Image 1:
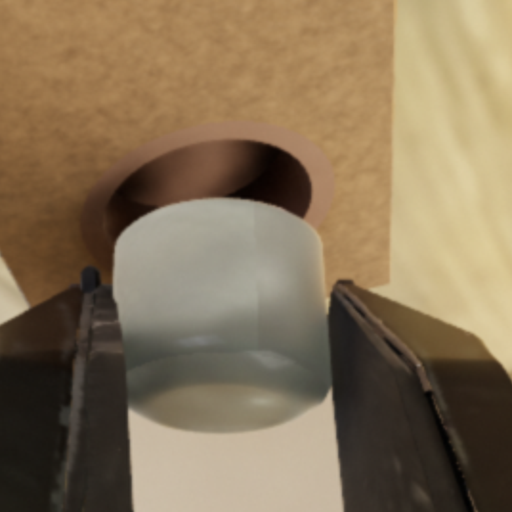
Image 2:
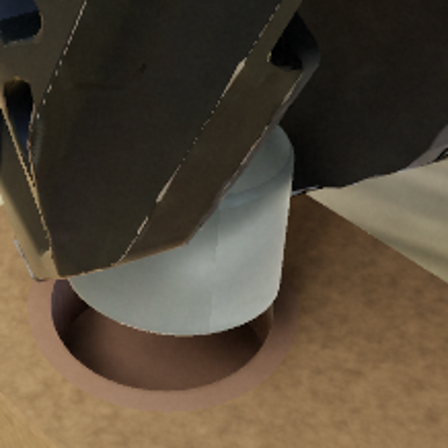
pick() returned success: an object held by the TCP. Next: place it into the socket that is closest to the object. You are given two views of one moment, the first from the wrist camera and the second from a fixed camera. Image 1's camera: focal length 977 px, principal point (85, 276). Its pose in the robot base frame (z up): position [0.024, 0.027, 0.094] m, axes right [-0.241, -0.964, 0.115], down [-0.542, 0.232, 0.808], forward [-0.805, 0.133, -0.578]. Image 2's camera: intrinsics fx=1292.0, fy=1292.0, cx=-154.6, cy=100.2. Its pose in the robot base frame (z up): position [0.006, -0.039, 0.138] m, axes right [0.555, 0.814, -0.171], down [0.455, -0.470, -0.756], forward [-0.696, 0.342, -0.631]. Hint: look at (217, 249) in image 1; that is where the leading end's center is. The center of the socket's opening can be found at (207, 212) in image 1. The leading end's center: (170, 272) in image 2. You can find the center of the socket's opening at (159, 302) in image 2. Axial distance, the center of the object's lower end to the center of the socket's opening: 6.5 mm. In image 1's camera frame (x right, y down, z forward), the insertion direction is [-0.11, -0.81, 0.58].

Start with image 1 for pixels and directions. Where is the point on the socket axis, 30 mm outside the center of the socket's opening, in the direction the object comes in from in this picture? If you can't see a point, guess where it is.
(266, 459)

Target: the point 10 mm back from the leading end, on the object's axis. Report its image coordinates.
(218, 336)

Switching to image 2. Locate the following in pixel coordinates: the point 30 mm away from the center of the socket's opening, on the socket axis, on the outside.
(153, 94)

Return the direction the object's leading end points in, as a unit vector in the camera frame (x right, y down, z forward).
[0.07, 0.87, 0.48]

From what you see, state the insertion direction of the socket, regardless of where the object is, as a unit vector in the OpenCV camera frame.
[0.17, 0.76, 0.63]

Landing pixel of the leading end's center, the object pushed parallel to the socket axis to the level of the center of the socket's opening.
(170, 312)

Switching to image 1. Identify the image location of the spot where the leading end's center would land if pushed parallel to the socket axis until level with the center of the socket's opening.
(205, 203)

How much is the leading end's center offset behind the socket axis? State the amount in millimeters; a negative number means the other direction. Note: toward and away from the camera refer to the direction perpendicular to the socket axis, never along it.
-2

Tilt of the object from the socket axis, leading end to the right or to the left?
Right

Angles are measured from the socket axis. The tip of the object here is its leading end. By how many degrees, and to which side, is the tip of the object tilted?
11° to the right

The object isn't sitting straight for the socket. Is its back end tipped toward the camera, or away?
Away

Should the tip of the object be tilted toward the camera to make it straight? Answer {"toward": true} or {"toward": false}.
{"toward": false}
